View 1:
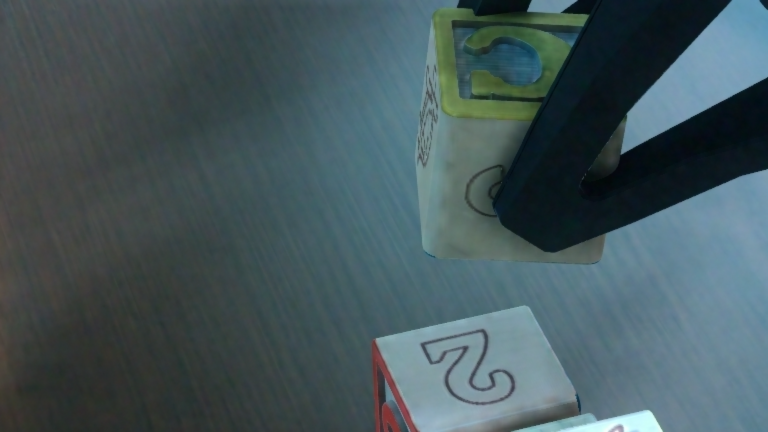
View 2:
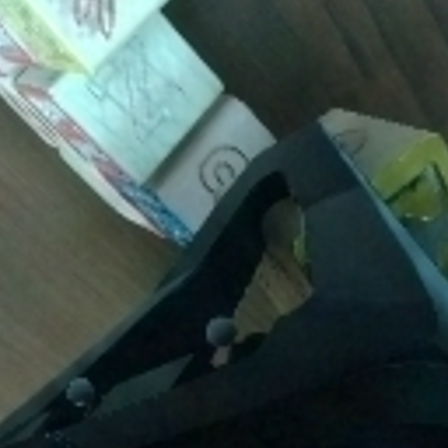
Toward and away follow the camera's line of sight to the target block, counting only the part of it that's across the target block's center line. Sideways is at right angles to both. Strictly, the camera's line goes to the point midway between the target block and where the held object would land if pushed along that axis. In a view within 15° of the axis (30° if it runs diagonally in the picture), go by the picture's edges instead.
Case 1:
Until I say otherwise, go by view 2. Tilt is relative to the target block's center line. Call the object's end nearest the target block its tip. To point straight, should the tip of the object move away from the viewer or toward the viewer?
toward
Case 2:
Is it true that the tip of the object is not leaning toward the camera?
Yes
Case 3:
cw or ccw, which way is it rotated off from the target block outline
cw
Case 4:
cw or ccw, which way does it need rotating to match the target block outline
ccw
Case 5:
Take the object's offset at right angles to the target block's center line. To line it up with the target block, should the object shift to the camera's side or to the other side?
the other side
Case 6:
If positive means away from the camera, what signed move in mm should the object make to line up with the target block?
+9 mm
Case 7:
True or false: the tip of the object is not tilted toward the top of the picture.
False
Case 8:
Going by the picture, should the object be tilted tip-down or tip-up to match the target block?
tip-down
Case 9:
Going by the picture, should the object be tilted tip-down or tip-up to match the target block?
tip-down
